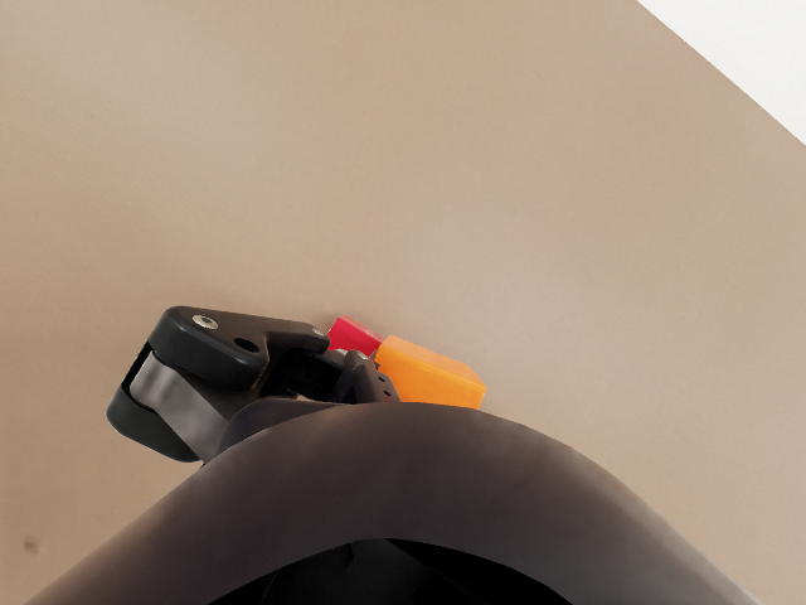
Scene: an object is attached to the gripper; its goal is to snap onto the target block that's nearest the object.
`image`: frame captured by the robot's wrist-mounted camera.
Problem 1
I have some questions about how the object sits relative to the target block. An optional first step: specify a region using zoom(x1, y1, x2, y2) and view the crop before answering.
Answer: zoom(190, 180, 580, 570)
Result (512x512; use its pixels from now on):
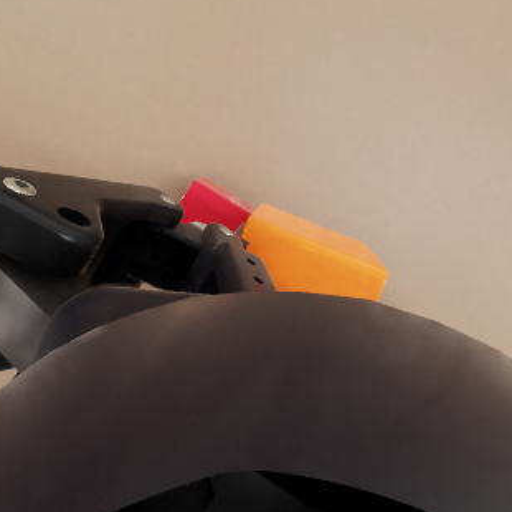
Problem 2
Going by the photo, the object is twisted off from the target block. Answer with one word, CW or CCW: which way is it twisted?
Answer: CCW
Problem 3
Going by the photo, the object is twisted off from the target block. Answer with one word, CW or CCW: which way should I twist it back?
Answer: CW
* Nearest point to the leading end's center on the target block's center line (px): (210, 256)
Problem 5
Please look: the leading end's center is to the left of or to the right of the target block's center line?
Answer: Right
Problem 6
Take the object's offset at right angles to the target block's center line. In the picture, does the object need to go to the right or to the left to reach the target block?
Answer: It needs to go to the left.
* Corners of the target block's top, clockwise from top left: (193, 178), (284, 233), (228, 325), (135, 271)
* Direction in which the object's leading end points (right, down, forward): [0.05, 0.01, 1.00]
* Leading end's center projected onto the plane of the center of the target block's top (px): (291, 269)
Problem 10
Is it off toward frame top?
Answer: No
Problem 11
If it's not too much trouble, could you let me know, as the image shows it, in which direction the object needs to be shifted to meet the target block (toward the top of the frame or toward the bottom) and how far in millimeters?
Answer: Toward the top of the frame, 9.0 mm
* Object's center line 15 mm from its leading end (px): (293, 284)
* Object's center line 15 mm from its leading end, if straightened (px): (298, 284)
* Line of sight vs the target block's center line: 12°
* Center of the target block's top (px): (211, 252)
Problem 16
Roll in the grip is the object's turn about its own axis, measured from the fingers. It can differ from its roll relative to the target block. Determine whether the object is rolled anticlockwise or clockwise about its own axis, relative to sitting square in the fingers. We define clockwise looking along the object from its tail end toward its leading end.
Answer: Anticlockwise
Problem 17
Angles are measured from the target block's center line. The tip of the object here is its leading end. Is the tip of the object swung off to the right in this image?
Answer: Yes.
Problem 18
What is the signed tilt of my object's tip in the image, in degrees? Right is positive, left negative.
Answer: 9°
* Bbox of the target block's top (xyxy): [135, 178, 284, 325]
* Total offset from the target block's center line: 37.7 mm
